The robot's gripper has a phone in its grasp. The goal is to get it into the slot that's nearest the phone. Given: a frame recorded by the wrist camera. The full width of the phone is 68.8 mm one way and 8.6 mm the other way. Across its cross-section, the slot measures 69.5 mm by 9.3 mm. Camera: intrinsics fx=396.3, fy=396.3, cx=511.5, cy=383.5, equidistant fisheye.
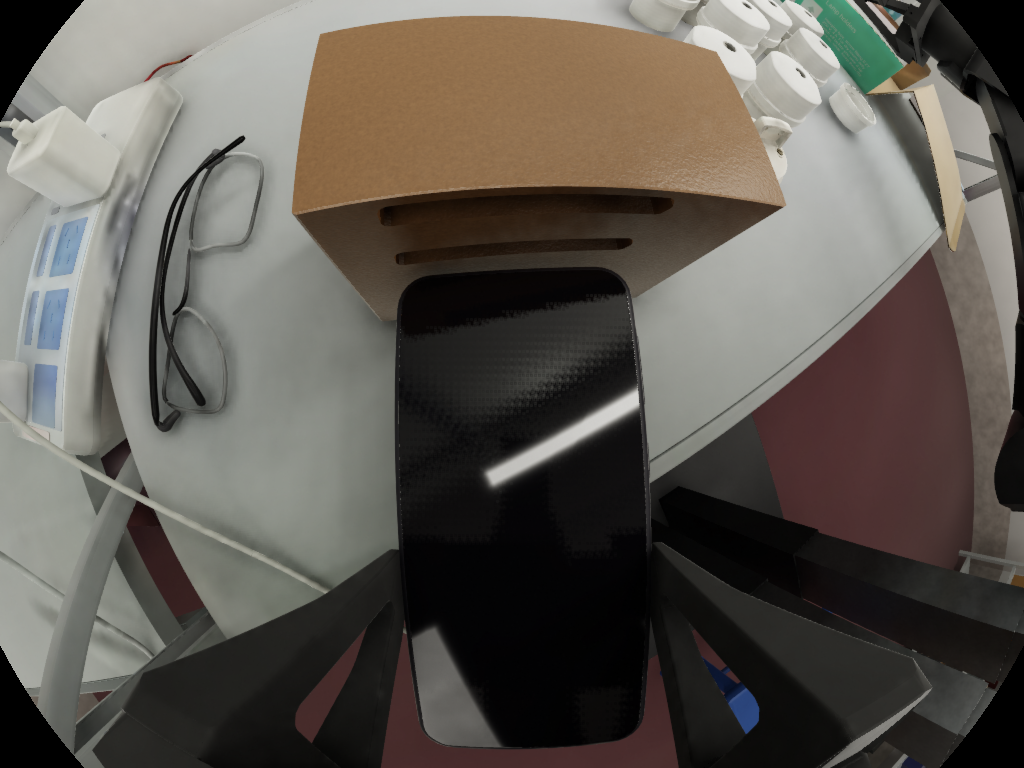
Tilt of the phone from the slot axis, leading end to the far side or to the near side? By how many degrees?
9° to the far side
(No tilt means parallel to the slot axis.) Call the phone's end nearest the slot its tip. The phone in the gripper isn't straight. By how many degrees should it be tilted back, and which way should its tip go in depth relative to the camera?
9°, tip toward the camera
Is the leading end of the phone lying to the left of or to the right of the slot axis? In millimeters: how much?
2.8 mm left
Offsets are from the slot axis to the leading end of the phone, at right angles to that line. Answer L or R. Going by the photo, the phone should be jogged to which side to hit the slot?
R
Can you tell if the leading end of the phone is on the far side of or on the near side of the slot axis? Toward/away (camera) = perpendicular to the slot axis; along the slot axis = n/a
far side
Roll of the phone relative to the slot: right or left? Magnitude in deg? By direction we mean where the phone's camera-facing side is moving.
9° left
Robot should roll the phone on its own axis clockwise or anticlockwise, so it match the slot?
clockwise
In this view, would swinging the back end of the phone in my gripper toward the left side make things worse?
Yes
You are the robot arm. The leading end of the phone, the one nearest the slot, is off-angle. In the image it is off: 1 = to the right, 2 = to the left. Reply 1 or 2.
1
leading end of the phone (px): [513, 272]
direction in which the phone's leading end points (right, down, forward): [-0.04, -0.98, 0.19]
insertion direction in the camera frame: [-0.13, -0.99, 0.04]
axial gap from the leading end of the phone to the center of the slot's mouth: 4.8 mm
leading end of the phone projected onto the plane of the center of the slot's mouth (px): [511, 257]
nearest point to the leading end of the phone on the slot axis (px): [522, 263]
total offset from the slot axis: 7.6 mm
